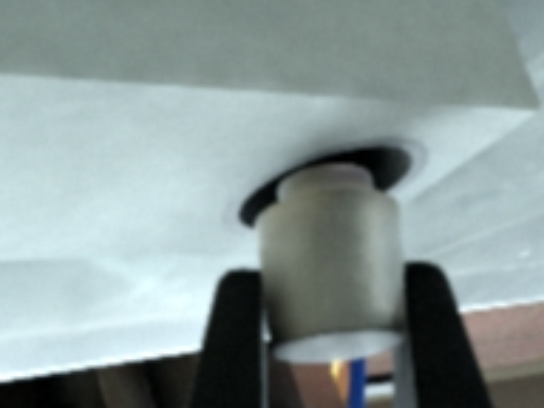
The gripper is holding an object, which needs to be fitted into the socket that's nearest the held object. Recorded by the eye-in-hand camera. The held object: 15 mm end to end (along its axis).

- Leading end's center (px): [324, 179]
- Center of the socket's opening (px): [325, 190]
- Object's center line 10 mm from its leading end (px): [337, 292]
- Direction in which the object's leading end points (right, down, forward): [-0.11, -0.96, 0.26]
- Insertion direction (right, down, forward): [-0.30, -0.92, 0.26]
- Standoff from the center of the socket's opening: 1.3 mm
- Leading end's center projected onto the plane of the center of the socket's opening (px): [319, 165]

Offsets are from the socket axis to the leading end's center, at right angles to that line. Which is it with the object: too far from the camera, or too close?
Too close to the camera, 6.4 mm.

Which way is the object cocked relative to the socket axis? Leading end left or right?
Right

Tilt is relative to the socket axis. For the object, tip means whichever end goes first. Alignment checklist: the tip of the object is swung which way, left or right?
right
